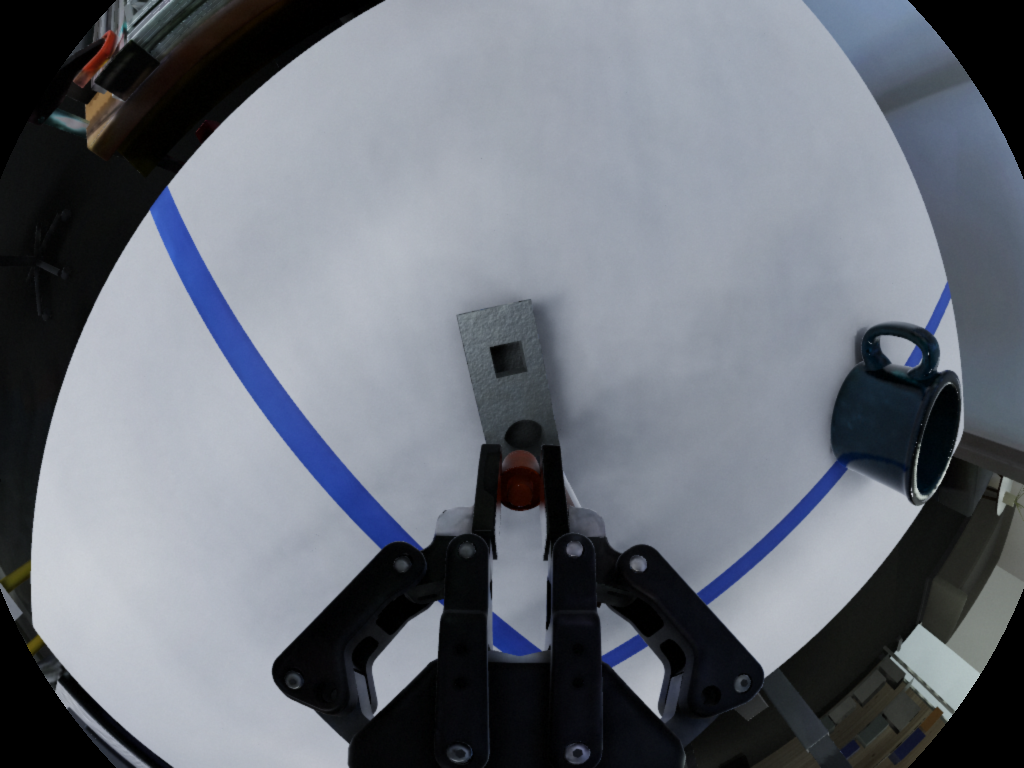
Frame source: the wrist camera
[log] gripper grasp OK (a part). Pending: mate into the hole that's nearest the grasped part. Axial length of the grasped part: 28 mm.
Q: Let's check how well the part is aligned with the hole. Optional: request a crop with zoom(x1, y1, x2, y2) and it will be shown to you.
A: zoom(460, 410, 570, 520)
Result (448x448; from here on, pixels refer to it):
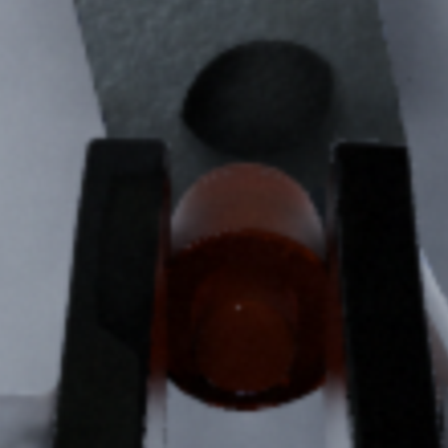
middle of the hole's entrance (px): [268, 124]
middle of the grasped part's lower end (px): [245, 229]
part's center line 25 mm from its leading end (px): [245, 333]
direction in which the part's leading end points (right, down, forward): [0.02, -0.16, 0.99]
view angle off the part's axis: 21.7°
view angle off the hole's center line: 19.5°
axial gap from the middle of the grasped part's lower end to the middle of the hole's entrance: 26.8 mm
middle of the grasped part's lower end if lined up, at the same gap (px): [297, 205]
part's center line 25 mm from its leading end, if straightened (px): [272, 336]
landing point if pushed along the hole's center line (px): [224, 145]

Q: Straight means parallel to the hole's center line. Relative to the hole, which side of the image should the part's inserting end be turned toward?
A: Left

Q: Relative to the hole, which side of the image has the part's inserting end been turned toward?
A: Right

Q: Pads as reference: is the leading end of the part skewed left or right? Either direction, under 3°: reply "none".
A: none

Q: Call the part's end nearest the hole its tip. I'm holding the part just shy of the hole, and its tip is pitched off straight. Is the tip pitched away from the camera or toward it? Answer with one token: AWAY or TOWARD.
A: AWAY

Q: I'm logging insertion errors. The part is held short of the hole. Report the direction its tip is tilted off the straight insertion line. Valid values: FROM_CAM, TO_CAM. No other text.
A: FROM_CAM
